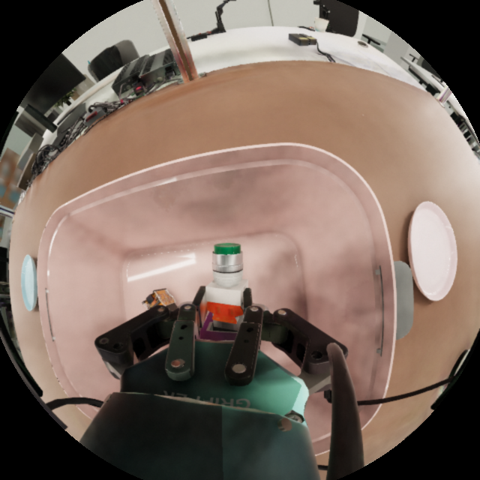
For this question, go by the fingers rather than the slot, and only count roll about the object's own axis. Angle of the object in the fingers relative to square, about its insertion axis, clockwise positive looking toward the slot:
+15°
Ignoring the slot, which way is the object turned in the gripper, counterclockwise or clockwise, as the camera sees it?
It's turned clockwise in the gripper.
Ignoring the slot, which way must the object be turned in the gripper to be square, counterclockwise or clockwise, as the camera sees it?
It must be turned counterclockwise in the gripper.
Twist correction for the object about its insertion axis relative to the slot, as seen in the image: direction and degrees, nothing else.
counterclockwise 11°
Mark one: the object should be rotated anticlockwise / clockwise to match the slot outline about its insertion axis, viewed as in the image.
anticlockwise
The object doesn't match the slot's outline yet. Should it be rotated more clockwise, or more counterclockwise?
It should be rotated more counterclockwise.
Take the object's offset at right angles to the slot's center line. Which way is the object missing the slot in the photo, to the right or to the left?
It's missing it to the right.
